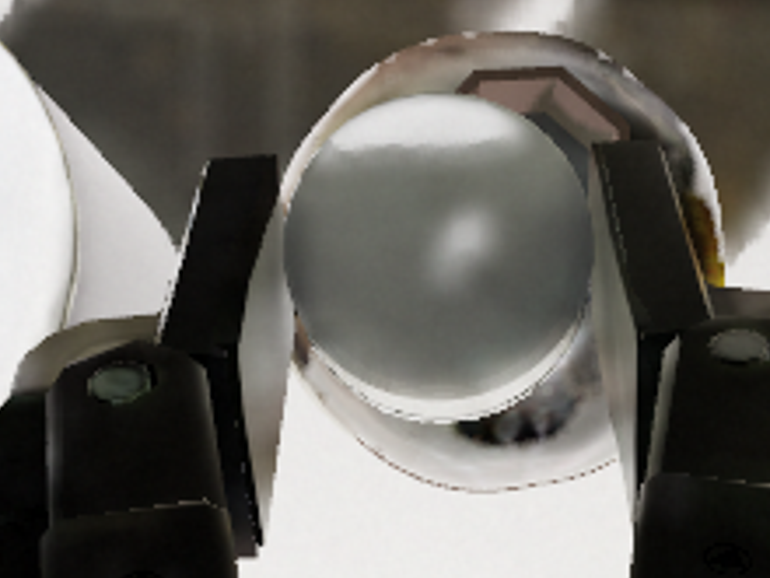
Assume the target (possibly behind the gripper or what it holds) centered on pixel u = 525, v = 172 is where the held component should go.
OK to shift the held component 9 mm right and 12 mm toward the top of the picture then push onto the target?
Yes. It's already straight, so go ahead.
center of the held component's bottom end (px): (442, 275)
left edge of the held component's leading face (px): (295, 274)
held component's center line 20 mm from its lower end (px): (441, 243)
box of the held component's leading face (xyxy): [297, 132, 587, 421]
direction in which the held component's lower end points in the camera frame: [-0.04, 0.16, 0.99]
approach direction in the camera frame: [-0.05, 0.15, 0.99]

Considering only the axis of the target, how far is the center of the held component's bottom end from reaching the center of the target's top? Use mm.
Hard to tell from nearly end-on: about 2 to 22 mm. A look from the side would help.
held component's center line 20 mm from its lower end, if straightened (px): (445, 246)
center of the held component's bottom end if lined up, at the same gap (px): (529, 160)
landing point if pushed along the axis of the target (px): (441, 283)
